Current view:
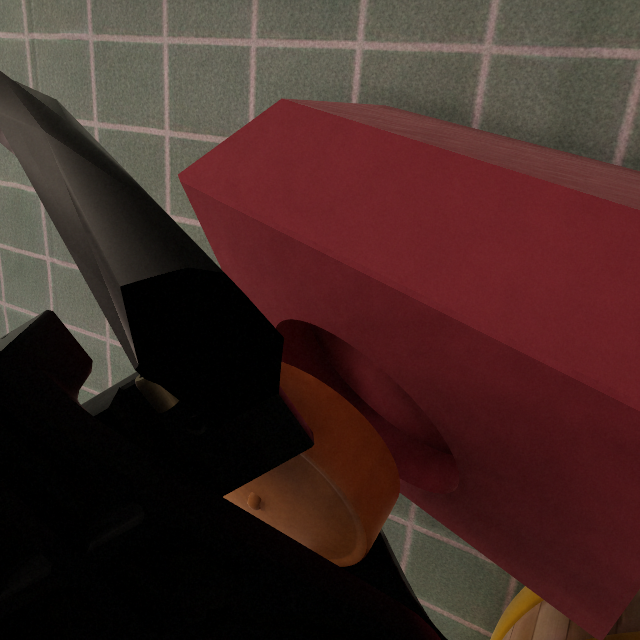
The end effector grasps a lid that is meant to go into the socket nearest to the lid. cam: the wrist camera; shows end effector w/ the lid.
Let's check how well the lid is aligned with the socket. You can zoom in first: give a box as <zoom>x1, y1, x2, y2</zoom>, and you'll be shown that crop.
<zoom>170, 150, 540, 520</zoom>
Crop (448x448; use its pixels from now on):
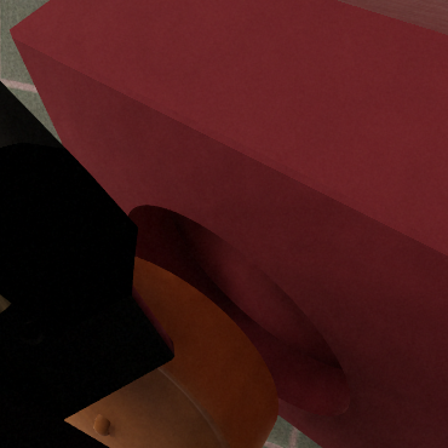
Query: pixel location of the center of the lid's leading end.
[158, 351]
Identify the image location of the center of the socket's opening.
[229, 313]
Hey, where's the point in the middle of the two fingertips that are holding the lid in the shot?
[122, 350]
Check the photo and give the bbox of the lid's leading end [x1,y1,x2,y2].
[52, 248, 279, 443]
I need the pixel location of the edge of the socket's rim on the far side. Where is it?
[202, 339]
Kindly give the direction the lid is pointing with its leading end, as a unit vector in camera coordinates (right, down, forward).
[0.52, -0.59, 0.62]
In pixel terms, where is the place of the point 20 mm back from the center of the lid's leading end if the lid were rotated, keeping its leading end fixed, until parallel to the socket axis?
[96, 417]
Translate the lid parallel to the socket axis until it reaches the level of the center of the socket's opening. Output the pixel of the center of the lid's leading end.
[207, 299]
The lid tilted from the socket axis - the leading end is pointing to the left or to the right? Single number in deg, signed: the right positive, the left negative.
-6
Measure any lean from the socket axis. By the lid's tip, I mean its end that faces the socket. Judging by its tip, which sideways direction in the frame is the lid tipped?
Left
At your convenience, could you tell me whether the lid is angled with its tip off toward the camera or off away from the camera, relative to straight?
Away
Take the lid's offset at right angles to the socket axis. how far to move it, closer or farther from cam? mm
closer, 4.1 mm
